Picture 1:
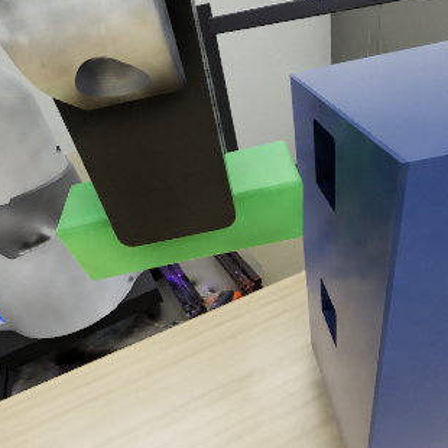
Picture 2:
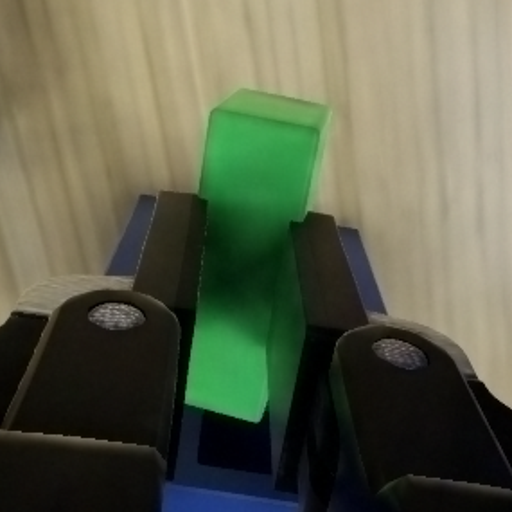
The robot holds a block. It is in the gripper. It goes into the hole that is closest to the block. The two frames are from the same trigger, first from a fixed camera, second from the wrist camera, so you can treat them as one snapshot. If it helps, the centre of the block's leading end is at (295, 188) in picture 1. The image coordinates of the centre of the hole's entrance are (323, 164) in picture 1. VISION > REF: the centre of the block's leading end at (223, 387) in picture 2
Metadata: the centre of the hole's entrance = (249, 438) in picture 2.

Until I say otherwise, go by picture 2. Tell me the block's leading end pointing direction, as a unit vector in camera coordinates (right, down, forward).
[-0.16, 0.93, 0.33]
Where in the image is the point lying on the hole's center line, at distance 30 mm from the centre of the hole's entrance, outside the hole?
(281, 281)
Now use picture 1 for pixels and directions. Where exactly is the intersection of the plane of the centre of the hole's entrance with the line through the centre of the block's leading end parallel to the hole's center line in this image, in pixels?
(331, 181)
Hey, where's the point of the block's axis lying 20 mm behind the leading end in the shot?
(205, 207)
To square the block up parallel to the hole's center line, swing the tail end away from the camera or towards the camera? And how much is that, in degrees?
0°
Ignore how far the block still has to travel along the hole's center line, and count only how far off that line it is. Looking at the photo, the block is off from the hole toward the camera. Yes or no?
Yes
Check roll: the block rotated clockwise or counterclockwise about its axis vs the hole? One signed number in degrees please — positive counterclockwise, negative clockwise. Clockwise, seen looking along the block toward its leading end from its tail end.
-13
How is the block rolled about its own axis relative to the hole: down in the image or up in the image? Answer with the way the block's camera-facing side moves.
down
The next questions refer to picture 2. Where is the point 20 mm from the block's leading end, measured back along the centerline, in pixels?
(242, 282)
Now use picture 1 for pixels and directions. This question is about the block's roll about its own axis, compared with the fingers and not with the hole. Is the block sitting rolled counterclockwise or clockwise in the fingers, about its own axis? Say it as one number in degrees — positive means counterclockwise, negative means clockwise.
-14
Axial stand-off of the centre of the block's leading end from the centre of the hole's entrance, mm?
8.0 mm
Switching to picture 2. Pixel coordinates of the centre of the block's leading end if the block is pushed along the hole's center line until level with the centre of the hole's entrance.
(216, 426)
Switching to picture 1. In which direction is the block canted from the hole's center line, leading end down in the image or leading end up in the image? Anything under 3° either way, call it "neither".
neither
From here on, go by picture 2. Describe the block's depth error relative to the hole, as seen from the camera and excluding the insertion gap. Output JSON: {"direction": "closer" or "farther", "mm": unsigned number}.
{"direction": "farther", "mm": 1.2}
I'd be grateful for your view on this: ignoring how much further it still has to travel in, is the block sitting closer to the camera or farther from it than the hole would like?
farther
